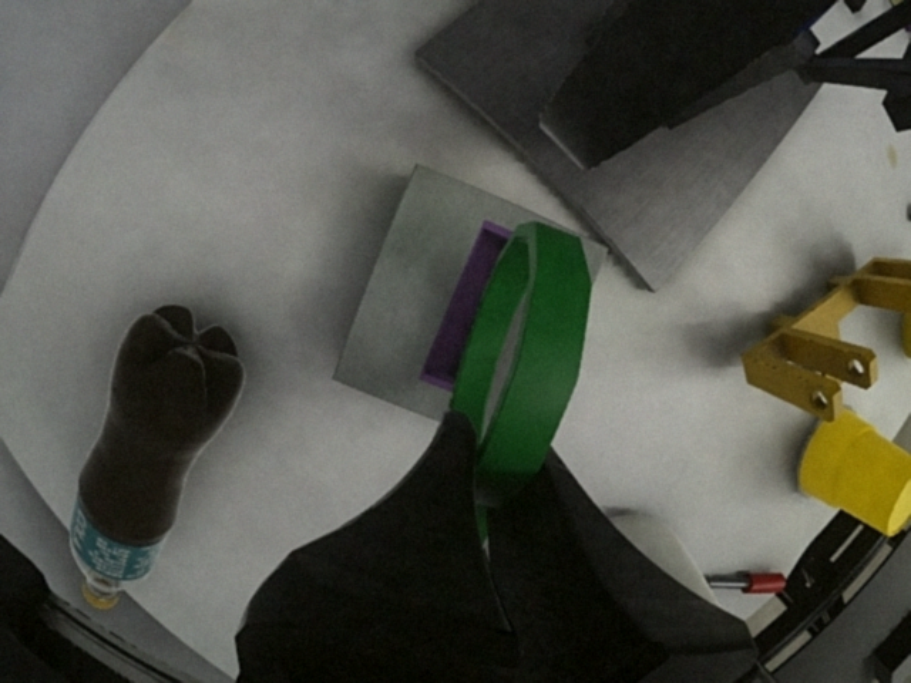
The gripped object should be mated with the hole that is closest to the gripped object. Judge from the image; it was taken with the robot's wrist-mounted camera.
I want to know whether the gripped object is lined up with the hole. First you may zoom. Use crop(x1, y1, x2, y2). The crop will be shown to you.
crop(280, 150, 610, 480)
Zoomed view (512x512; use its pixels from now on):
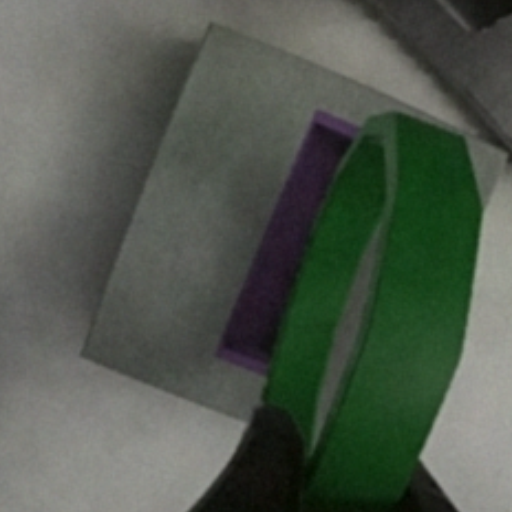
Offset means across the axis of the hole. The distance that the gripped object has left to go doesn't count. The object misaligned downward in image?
Yes
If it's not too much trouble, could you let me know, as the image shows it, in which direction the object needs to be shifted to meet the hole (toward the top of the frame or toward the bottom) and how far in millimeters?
Toward the top of the frame, 6.1 mm
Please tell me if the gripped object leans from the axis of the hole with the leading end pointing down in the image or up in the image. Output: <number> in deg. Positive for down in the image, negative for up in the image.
-2.8
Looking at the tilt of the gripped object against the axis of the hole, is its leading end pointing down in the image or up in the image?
up
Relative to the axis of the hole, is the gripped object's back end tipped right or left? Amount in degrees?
0.8 degrees right
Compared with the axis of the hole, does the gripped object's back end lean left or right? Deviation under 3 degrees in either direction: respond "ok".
ok
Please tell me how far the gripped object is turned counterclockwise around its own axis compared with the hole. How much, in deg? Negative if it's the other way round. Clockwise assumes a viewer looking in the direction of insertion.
+4.9
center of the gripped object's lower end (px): (320, 284)
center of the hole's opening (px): (300, 249)
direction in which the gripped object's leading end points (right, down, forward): [-0.04, -0.24, 0.97]
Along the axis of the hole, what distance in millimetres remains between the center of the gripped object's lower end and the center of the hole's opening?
Hard to tell when looking along the axis: roughly 5 to 22 mm. A look from the side would settle it.
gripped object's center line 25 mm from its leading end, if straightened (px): (333, 306)
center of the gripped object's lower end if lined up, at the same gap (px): (304, 257)
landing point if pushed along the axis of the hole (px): (314, 274)
